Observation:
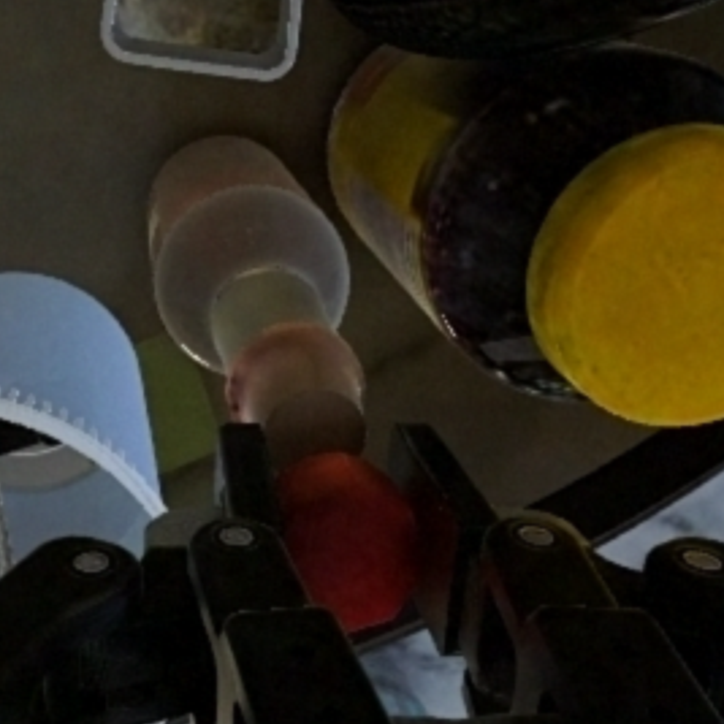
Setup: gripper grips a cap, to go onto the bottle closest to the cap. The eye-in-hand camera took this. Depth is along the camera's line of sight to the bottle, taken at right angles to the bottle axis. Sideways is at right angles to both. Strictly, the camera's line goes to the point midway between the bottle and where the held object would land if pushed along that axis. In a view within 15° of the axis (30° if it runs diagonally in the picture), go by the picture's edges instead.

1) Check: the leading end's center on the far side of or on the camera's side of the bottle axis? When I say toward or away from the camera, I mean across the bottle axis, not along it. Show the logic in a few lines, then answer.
Leading end at [328, 521], bottle at [314, 437]
Gap along the axis ≈ 10.4 mm
Pushed straight on, it lands at [316, 490]
Its miss has a component of 50.1 px away from the camera
Scale that way ≈ 5.07 px/mm
Offset = 50.1 / 5.07 = 9.9 mm
Answer: Far side
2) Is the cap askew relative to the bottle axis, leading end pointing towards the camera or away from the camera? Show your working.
If it were straight, the cap would be seen about 33° from end-on
It's seen about 28° from end-on
Its back end leans 33 - 28 = 5° towards the camera, so its leading end points away from the camera
Answer: Away
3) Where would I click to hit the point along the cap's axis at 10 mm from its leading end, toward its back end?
[340, 550]
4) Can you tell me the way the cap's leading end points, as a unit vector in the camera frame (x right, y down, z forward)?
[-0.03, -0.29, 0.96]
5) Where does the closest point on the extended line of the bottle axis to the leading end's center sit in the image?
[326, 466]
